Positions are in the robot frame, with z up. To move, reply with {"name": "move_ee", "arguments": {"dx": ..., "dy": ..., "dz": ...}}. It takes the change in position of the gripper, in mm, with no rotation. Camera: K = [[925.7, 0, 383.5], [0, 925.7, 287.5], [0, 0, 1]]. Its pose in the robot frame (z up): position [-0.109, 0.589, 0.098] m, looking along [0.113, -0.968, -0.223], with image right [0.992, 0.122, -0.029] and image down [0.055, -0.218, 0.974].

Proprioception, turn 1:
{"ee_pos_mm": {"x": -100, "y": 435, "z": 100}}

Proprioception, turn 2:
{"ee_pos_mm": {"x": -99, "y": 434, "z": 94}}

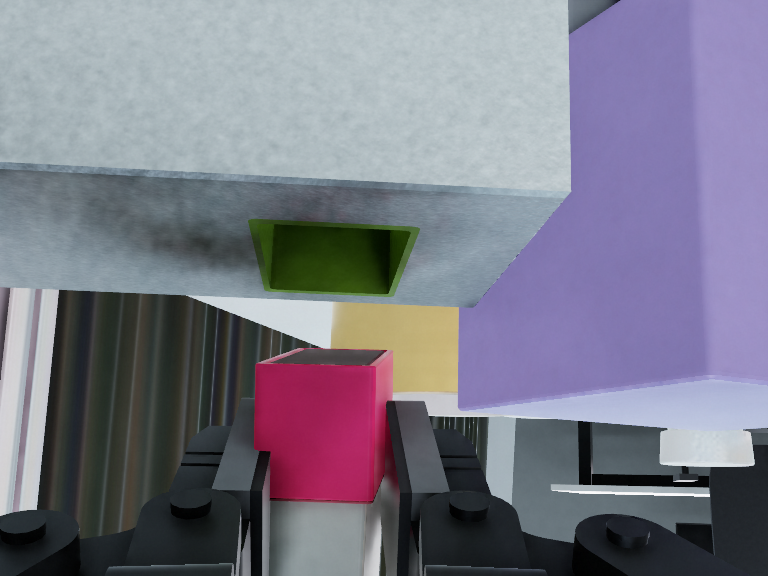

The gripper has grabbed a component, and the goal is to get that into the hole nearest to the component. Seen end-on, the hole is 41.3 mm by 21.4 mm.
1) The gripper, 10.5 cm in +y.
{"name": "move_ee", "arguments": {"dx": 0, "dy": 105, "dz": 0}}
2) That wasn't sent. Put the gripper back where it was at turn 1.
{"name": "move_ee", "arguments": {"dx": -1, "dy": 1, "dz": 6}}
